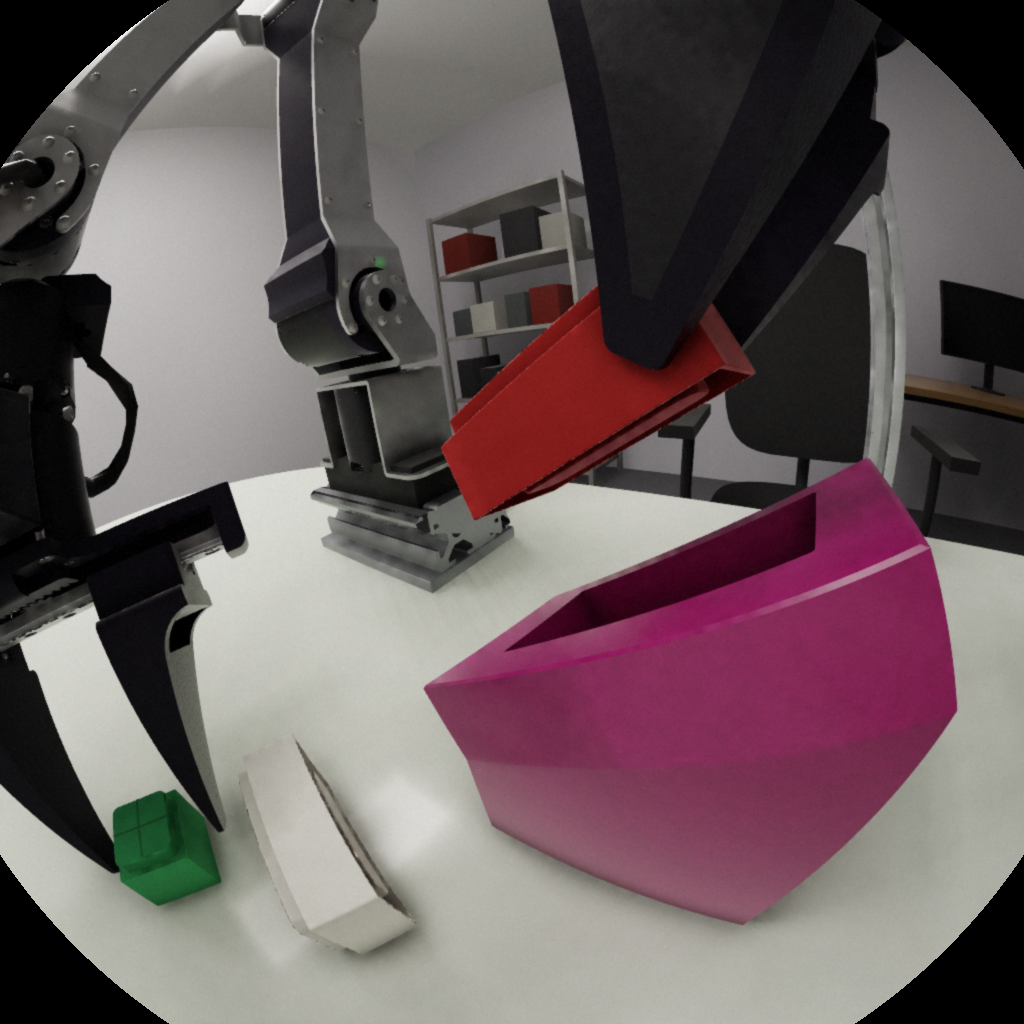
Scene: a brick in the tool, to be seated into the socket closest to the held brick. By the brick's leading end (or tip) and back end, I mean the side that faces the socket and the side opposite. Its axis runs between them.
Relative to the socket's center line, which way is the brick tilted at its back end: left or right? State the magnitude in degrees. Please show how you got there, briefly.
Leading end at (612, 447)
20 mm back along its center line: (568, 367)
If it were straight, that would be at (566, 368)
The difference has a component of 3.1 px right
At about 4.56 px/mm, that's 3.1 / 4.56 = 0.7 mm
Its back end leans asin(0.7 / 20) = 2° that way, so its leading end points left
So: Right, 2°
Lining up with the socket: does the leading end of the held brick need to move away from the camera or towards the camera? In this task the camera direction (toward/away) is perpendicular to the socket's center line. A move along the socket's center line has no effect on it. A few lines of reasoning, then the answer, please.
Leading end at (612, 447), socket at (659, 579)
Gap along the axis ≈ 27.8 mm
Pushed straight in, it lands at (674, 565)
Its miss has a component of 6.3 px away from the camera
Scale that way ≈ 1.03 px/mm
Offset = 6.3 / 1.03 = 6.1 mm
So: Towards
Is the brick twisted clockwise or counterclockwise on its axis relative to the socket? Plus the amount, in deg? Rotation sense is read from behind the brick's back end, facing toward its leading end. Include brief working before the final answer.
Across its leading end, its midline runs from (517, 504) to (743, 369)
Matched to the socket, that would run from (515, 505) to (744, 369)
So it's rolled about 1° clockwise
So: Clockwise, 1°
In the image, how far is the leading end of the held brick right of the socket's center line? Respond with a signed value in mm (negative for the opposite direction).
+4.0
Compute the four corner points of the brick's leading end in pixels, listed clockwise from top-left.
(472, 521), (724, 364), (756, 372), (553, 491)
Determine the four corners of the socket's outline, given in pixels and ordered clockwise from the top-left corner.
(502, 652), (582, 591), (815, 491), (814, 550)
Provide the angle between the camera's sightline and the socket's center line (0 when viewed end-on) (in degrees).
77°
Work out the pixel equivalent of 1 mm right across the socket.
5.1
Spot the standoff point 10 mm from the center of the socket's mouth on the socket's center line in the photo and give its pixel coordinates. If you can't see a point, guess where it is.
(637, 534)
